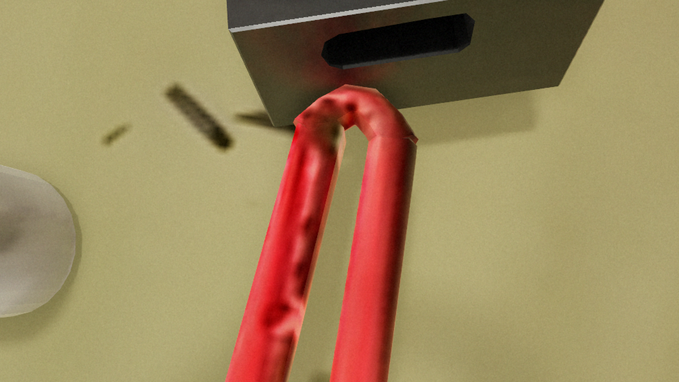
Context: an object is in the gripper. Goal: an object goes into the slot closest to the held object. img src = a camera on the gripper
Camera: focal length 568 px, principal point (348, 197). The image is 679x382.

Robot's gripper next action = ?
Tilt the object's rear end 17.1 degrees right and 4.3 degrees away from the camera, pivoting on its leading end. Shift the object 6.9 mm right and 10.8 mm towards the camera. Then slide it straight in.

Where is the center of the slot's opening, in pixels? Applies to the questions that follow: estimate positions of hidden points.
(396, 43)

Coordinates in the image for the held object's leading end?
(362, 89)

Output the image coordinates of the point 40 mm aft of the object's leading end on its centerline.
(315, 311)

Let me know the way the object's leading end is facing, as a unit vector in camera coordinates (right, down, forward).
[0.19, -0.92, 0.36]

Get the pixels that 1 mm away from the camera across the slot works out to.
3.6

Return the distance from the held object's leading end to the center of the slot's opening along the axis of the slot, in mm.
1.0 mm

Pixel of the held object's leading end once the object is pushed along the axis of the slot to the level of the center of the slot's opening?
(361, 84)

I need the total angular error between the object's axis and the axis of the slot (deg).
17.6 degrees

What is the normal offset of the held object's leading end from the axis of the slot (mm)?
12.8 mm
